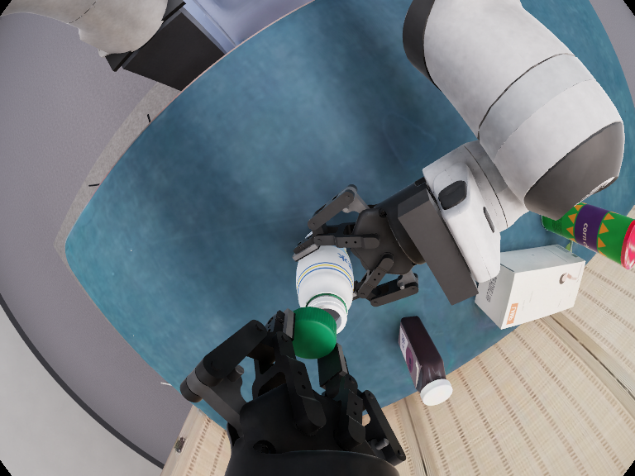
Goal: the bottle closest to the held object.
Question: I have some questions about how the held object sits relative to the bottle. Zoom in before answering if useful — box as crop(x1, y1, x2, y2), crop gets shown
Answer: crop(240, 240, 380, 380)
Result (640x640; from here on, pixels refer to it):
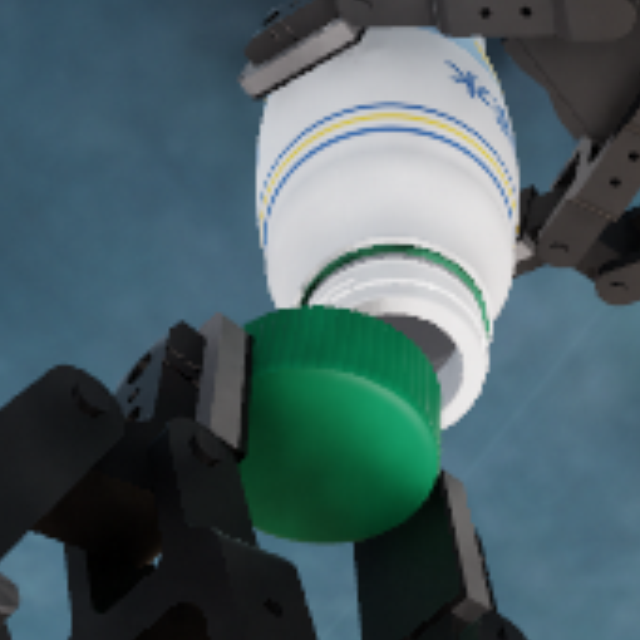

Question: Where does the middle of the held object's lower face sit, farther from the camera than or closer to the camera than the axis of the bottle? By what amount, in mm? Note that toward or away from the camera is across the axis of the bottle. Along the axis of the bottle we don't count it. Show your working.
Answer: Leading end at (322, 400), bottle at (393, 372)
Gap along the axis ≈ 12.2 mm
Pushed straight on, it lands at (324, 361)
Its miss has a component of 10.2 px closer to the camera
Scale that way ≈ 4.37 px/mm
Offset = 10.2 / 4.37 = 2.3 mm
Final answer: Closer, 2.3 mm

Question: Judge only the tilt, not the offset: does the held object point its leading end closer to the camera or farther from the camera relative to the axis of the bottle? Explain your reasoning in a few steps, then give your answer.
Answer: If it were straight, the held object would be seen about 36° from end-on
It's seen about 40° from end-on
Its rear end leans 40 - 36 = 4° farther from the camera, so its leading end points closer to the camera
Final answer: Closer

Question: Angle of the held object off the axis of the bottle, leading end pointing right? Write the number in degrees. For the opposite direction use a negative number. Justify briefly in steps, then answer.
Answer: Leading end at (322, 400)
10 mm back along its center line: (318, 437)
If it were straight, that would be at (320, 434)
The difference has a component of 2.6 px left
At about 5.92 px/mm, that's 2.6 / 5.92 = 0.4 mm
Its rear end leans asin(0.4 / 10) = 2° that way, so its leading end points right
Final answer: +2
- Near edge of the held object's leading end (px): (321, 304)
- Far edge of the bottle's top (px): (391, 444)
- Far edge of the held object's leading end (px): (323, 485)
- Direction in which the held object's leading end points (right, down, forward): [0.05, -0.34, 0.94]
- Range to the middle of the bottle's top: 22.9 cm
